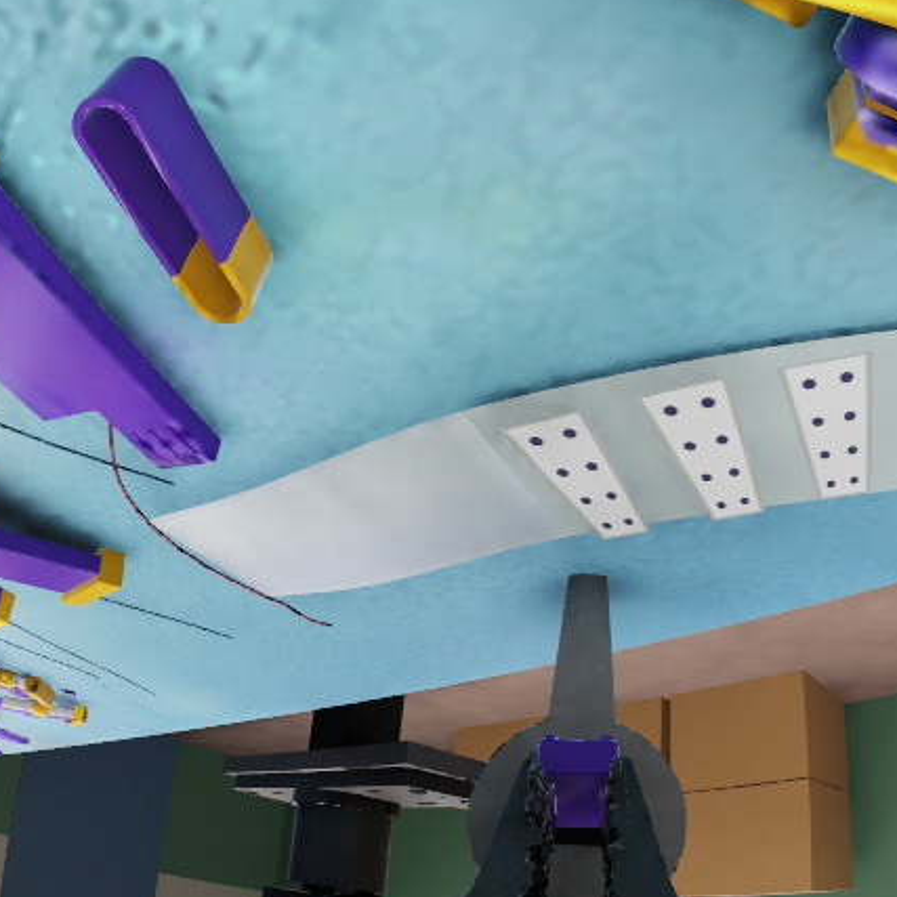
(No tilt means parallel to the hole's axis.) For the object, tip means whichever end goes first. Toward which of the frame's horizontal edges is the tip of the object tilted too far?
Toward the bottom edge
